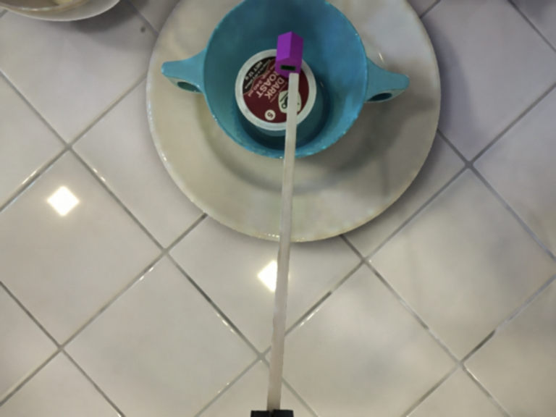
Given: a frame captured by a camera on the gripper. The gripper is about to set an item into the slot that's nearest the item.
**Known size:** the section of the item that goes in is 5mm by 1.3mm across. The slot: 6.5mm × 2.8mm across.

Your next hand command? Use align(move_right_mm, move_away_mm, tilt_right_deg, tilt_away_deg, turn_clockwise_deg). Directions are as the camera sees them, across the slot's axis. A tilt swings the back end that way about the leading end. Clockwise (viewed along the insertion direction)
align(-3.4, 1.7, -1, -1, 0)
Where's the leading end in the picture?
[294, 73]
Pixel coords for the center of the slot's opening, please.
[288, 67]
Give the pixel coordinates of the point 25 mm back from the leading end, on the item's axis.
[291, 116]
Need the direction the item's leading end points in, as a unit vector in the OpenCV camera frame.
[0.07, -0.95, 0.32]
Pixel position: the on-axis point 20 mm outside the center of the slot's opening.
[285, 100]
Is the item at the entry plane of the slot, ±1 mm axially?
no
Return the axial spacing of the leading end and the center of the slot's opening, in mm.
4.9
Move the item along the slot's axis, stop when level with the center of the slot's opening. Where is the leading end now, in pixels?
[294, 66]
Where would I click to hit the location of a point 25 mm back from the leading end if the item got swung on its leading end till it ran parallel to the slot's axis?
[290, 116]
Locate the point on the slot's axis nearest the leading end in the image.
[287, 75]
